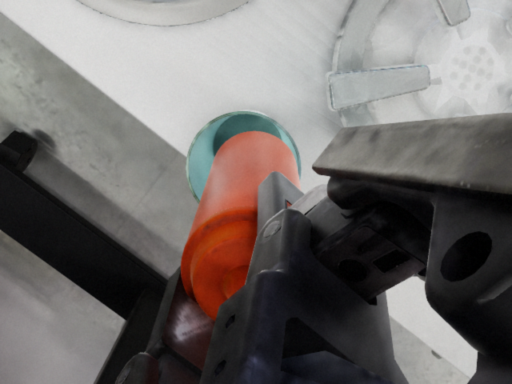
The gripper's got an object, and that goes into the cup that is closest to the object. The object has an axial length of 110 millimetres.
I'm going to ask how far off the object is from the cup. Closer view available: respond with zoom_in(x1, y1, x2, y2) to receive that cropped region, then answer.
zoom_in(130, 80, 390, 340)
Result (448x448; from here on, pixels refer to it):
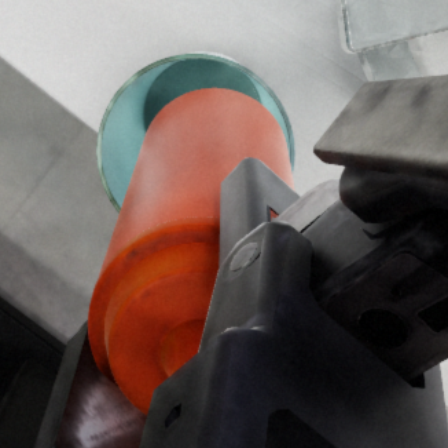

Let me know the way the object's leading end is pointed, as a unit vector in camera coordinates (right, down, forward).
[0.02, -0.34, 0.94]

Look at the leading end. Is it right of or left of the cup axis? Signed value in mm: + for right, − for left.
+4.6

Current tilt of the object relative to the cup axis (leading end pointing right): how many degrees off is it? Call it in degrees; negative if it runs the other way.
0

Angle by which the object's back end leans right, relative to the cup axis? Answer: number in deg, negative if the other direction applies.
0

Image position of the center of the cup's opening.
x=195, y=154

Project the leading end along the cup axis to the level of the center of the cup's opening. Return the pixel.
x=215, y=154

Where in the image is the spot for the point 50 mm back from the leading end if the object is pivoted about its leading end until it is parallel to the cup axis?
x=211, y=208

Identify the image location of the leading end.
x=214, y=158

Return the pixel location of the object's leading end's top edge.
x=214, y=86

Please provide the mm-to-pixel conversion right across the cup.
4.2

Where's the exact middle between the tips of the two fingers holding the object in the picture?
x=201, y=283

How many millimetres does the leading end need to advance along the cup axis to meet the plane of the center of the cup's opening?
Hard to tell from nearly end-on: about 0 to 15 mm. A side view would settle it.

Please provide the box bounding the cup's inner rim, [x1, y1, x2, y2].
[101, 59, 290, 246]

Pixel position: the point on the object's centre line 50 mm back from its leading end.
x=209, y=242

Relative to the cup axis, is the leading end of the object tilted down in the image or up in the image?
up

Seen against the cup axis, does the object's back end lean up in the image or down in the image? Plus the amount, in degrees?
down, 7°
